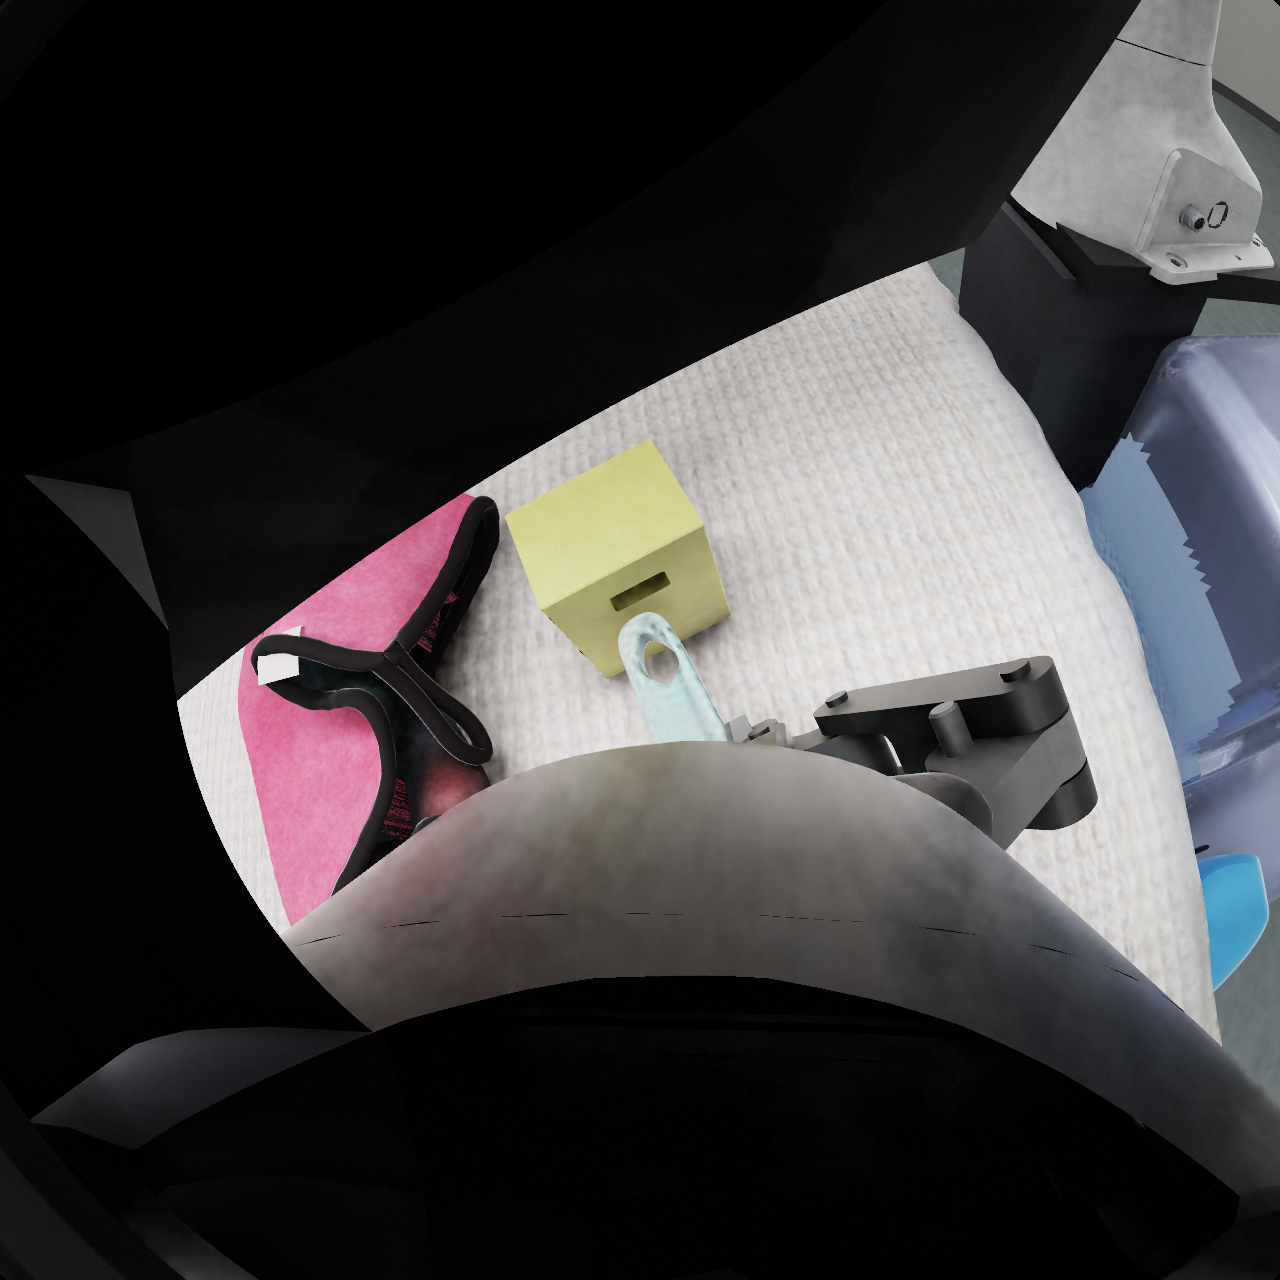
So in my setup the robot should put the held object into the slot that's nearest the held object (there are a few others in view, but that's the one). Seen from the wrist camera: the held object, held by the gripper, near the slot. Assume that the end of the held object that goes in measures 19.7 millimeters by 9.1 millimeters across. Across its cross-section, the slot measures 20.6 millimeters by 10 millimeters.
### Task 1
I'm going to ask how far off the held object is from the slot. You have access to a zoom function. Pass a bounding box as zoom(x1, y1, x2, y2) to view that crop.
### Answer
zoom(500, 540, 740, 780)
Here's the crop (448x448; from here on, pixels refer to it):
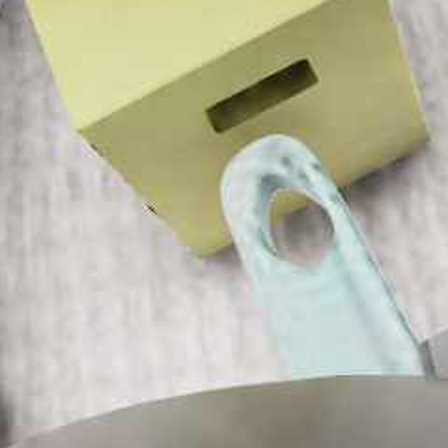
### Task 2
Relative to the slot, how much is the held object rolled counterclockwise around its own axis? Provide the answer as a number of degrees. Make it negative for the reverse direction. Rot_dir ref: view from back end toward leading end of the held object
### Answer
3
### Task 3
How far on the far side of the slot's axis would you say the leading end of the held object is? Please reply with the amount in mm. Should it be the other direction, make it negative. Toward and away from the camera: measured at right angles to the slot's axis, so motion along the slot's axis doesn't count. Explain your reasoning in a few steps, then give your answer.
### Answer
Leading end at [258, 150], slot at [261, 96]
Gap along the axis ≈ 6.3 mm
Pushed straight in, it lands at [245, 122]
Its miss has a component of 16.2 px farther from the camera
Scale that way ≈ 2.85 px/mm
Offset = 16.2 / 2.85 = 5.7 mm
Answer: 5.7
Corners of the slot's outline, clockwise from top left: [200, 111], [307, 56], [319, 82], [217, 135]
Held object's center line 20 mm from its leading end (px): [302, 244]
